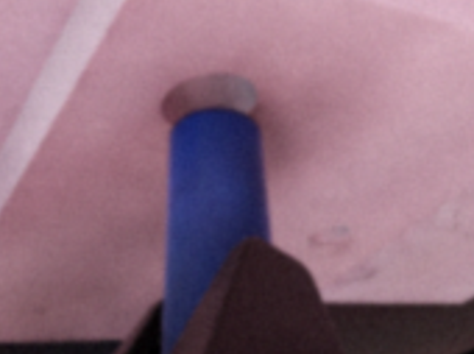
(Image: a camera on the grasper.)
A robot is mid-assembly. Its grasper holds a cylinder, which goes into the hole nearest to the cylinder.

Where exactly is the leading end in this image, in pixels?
(215, 137)
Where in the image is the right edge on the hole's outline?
(257, 93)
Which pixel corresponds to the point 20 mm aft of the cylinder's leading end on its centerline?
(218, 238)
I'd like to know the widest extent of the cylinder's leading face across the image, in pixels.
93 px
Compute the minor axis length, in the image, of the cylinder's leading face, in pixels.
62 px
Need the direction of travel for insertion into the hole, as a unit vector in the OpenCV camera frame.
[-0.19, -0.80, 0.57]
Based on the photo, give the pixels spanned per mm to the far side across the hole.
3.2
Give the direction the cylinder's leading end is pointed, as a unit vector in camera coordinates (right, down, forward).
[-0.03, -0.70, 0.71]
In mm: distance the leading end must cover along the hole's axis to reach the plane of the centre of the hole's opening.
7.2 mm
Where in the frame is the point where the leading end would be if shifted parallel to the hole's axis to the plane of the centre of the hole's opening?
(208, 102)
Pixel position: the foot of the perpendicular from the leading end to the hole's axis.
(217, 138)
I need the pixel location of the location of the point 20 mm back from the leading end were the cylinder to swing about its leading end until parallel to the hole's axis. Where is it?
(240, 248)
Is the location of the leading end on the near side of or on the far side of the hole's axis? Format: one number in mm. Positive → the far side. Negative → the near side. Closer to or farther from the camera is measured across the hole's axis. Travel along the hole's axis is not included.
-0.4
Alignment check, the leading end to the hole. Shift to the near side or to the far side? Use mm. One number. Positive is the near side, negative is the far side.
-0.4
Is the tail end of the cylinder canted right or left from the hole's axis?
Left
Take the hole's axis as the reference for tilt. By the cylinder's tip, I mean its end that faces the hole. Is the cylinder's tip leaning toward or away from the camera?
It's leaning away from the camera.
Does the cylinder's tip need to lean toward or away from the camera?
It needs to lean toward the camera.
